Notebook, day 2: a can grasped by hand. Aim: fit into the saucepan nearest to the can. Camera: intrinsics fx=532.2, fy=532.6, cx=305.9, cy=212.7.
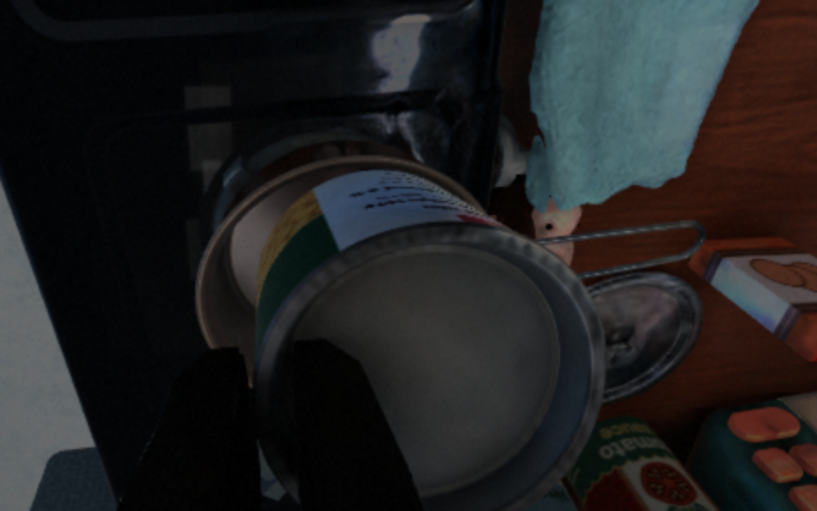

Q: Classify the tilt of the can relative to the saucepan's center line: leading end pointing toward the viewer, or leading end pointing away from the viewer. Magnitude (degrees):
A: away, 14 degrees
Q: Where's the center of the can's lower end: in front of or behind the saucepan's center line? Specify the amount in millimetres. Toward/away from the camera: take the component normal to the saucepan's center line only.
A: in front, 12 mm
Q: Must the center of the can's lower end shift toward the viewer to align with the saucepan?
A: no
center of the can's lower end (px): (373, 283)
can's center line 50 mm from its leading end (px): (426, 381)
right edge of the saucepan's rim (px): (491, 254)
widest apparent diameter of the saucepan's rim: 288 px
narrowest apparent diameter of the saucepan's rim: 229 px
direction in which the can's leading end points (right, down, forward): [-0.08, -0.25, 0.96]
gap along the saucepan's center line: 12 mm
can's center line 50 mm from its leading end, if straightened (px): (426, 431)
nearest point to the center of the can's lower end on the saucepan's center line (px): (358, 322)
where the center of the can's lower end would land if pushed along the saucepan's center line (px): (365, 260)
